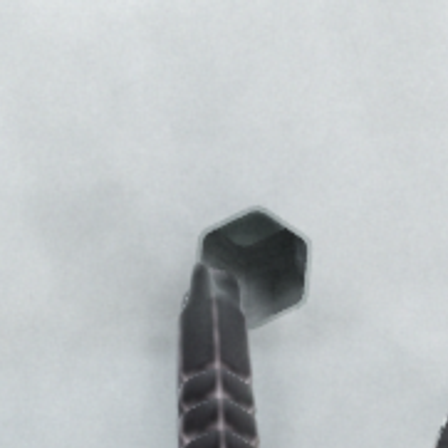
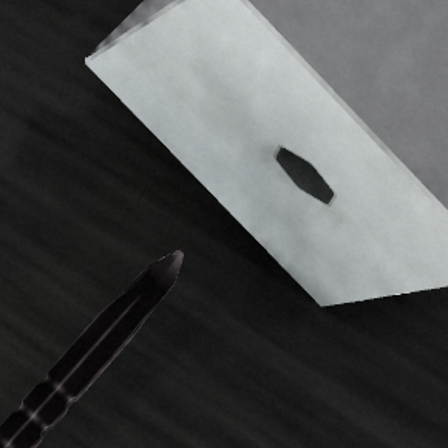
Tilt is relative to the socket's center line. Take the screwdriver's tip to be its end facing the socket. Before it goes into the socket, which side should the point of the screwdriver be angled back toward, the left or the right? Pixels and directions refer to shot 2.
It should be angled back toward the right.
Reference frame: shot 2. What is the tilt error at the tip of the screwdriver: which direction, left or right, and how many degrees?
Left, 2°
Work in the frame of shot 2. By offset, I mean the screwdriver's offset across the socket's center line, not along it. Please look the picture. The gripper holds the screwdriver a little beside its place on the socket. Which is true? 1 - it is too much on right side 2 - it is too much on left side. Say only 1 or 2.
2
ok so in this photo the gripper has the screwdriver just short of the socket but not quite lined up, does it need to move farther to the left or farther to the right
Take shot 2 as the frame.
farther to the right
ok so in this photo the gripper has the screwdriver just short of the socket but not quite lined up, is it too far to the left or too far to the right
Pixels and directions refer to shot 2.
too far to the left
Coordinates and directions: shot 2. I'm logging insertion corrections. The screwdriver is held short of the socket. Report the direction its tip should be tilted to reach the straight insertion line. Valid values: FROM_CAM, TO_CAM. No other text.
FROM_CAM
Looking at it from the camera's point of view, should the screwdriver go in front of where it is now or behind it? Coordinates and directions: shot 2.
behind
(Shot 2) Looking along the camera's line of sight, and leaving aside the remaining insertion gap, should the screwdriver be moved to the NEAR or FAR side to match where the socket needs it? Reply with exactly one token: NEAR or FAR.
FAR
